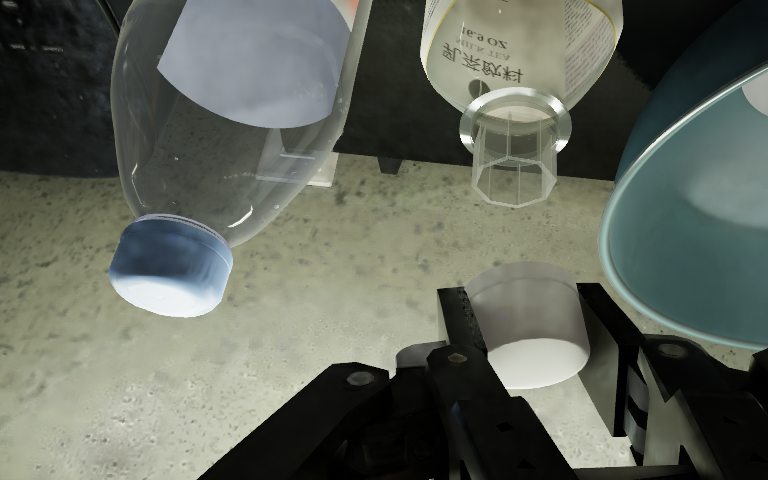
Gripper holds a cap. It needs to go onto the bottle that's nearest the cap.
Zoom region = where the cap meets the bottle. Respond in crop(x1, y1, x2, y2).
crop(330, 80, 650, 400)
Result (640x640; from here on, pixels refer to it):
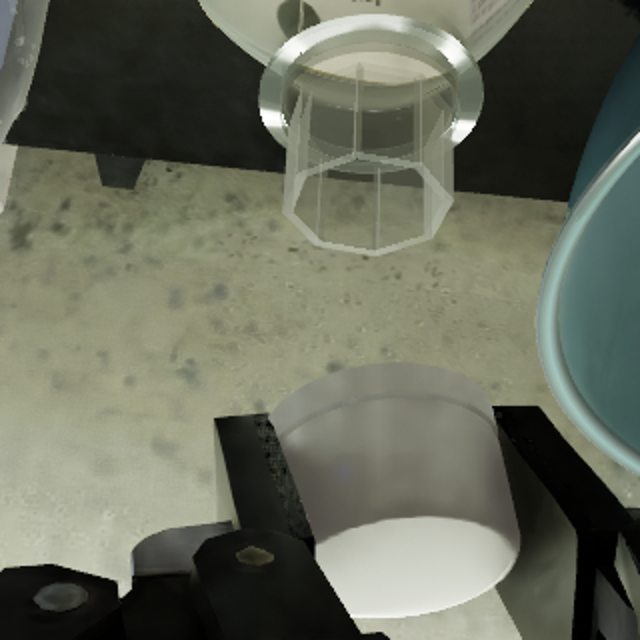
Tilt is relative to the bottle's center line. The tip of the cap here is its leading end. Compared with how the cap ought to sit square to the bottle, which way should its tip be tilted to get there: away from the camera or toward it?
Toward it
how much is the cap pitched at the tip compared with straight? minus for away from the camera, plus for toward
-5°
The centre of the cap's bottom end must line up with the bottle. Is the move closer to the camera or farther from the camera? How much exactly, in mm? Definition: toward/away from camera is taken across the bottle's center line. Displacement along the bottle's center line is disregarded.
closer, 0.5 mm
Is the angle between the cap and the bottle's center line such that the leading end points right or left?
left
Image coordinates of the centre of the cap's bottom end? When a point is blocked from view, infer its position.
(375, 429)
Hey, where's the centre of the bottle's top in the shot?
(365, 206)
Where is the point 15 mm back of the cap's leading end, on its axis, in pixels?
(394, 533)
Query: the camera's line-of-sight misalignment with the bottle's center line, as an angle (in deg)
52°
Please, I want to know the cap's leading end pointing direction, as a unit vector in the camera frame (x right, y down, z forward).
[-0.02, -0.78, 0.62]
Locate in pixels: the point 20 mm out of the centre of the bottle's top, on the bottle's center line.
(362, 325)
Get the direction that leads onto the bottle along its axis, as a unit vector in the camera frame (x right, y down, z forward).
[0.13, -0.84, 0.53]
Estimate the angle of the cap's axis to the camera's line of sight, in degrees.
57°
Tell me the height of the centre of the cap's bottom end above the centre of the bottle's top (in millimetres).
35.4 mm
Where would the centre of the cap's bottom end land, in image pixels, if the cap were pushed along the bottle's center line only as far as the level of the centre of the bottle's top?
(380, 209)
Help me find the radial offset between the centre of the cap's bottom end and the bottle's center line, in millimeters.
2.1 mm
